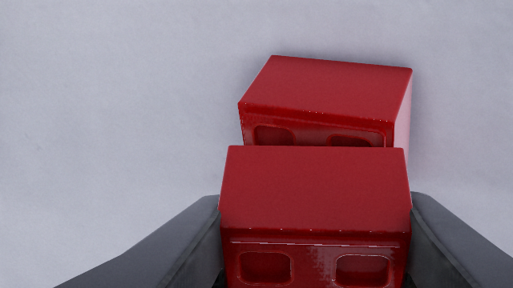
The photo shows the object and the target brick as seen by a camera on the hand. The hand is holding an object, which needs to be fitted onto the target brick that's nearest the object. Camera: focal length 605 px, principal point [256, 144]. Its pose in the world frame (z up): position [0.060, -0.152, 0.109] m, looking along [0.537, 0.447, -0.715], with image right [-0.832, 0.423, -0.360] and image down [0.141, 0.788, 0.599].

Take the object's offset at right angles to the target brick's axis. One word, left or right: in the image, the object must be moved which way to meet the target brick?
left
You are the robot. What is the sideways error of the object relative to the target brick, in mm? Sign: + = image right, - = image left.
+2.1 mm
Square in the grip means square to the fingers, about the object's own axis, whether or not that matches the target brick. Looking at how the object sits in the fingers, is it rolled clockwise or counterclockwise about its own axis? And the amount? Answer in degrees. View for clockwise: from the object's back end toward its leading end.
0 degrees
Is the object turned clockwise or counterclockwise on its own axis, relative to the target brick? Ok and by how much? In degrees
Clockwise, 4 degrees
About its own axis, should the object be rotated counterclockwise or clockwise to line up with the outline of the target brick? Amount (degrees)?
Counterclockwise, 4 degrees
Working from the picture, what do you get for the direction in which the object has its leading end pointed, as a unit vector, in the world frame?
[0.24, -0.17, -0.96]
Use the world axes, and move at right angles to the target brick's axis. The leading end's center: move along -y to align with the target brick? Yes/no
Yes
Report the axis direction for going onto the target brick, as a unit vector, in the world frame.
[0.00, 0.00, -1.00]
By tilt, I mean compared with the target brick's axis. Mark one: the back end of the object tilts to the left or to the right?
right
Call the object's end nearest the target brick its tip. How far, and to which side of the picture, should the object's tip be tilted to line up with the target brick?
17° to the right
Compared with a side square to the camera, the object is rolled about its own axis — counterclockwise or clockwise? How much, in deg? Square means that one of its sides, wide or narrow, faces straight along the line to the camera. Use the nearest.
0 degrees
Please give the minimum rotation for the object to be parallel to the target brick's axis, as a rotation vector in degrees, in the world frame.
[10, 14, 0]
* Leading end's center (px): [313, 204]
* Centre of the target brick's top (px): [313, 179]
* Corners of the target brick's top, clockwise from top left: [239, 112], [385, 132], [382, 241], [255, 216]
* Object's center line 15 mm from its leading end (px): [312, 268]
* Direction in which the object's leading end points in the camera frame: [0.08, -0.67, 0.74]
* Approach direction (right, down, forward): [0.36, -0.60, 0.72]
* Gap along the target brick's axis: 6.7 mm
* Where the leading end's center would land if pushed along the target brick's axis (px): [323, 182]
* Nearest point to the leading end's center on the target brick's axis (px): [303, 201]
